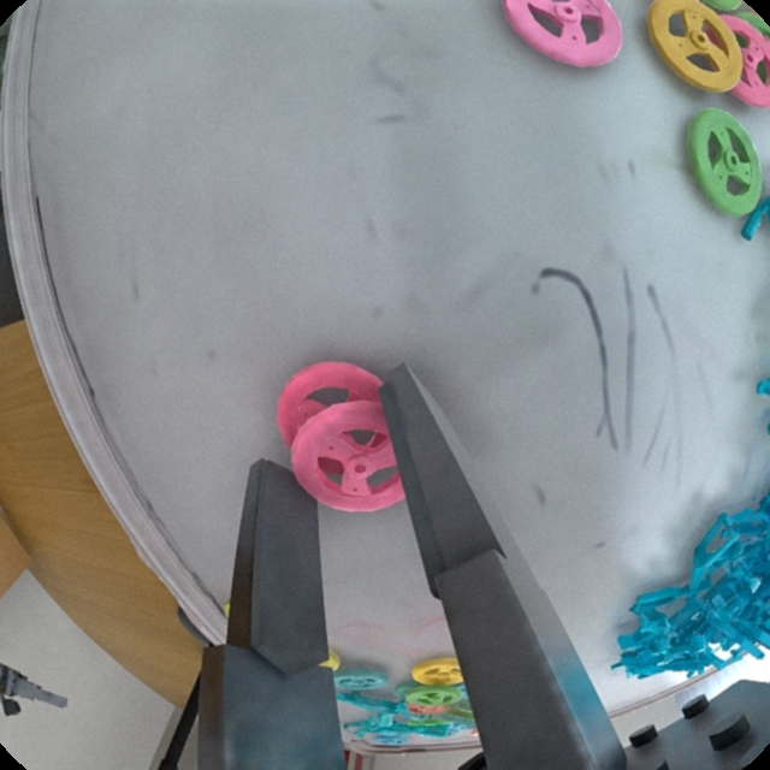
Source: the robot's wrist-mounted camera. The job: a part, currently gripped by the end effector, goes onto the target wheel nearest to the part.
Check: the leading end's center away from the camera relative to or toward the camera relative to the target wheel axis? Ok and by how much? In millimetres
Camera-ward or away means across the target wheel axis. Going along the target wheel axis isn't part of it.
1.8 mm away
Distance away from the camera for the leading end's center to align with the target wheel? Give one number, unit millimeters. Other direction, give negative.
-1.8
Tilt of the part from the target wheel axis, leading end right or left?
Left
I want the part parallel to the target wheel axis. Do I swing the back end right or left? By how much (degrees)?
11° left
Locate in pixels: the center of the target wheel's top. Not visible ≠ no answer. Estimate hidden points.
(334, 427)
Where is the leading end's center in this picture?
(359, 454)
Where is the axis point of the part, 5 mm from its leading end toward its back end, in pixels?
(360, 469)
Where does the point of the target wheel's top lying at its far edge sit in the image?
(320, 474)
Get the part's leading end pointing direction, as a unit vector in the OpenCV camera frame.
[-0.08, -0.47, 0.88]
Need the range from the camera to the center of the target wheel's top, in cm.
8.7 cm
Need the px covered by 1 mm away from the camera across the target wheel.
3.6
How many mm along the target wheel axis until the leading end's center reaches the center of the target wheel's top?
5.0 mm
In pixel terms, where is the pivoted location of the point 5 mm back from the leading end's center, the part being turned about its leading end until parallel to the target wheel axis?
(356, 467)
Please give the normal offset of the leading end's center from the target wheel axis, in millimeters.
7.7
